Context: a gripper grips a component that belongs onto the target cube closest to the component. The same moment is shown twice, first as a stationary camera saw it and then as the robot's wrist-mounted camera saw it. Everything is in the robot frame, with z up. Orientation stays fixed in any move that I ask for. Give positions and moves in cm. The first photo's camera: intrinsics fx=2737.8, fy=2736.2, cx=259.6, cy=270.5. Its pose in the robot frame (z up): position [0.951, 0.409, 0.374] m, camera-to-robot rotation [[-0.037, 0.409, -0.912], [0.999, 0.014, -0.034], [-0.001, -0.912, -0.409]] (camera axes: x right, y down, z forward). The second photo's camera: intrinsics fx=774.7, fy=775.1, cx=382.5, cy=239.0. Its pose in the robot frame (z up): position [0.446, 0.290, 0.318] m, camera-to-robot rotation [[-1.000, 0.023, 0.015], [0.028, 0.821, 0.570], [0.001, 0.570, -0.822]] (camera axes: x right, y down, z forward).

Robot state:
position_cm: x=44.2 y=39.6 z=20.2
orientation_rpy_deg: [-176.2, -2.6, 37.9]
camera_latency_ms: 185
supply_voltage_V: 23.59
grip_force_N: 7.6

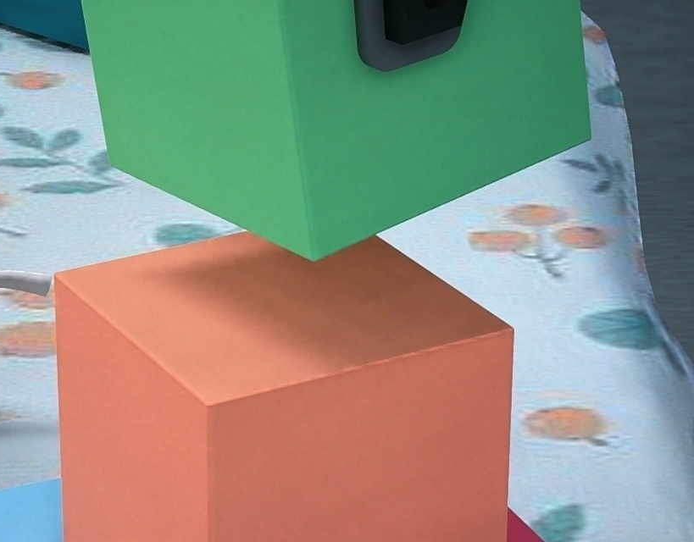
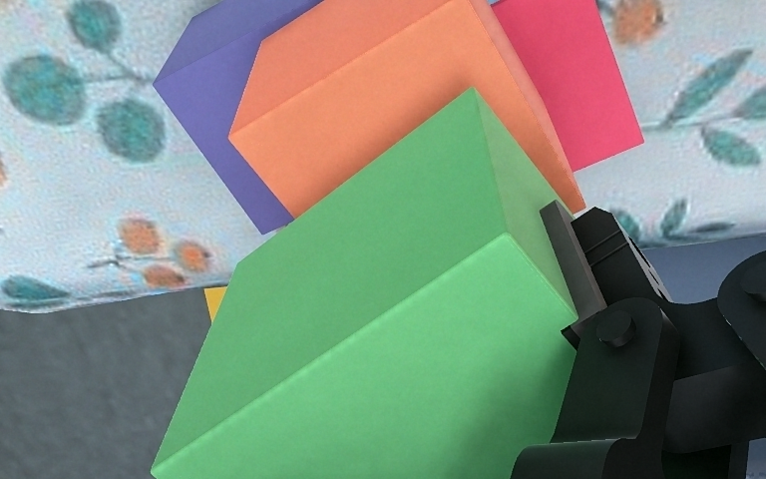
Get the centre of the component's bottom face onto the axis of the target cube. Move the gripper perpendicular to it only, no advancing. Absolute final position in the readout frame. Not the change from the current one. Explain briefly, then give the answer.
Now at x=44.2 y=39.6 z=20.2
Move by x=0.6 y=-1.3 z=0.0
x: 44.2 + 0.6 = 44.8
y: 39.6 - 1.3 = 38.3
z: 20.2 + 0.0 = 20.2
Answer: x=44.8 y=38.3 z=20.2
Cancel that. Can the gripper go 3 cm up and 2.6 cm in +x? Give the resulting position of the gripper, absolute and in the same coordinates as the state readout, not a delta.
x=46.8 y=39.6 z=23.2
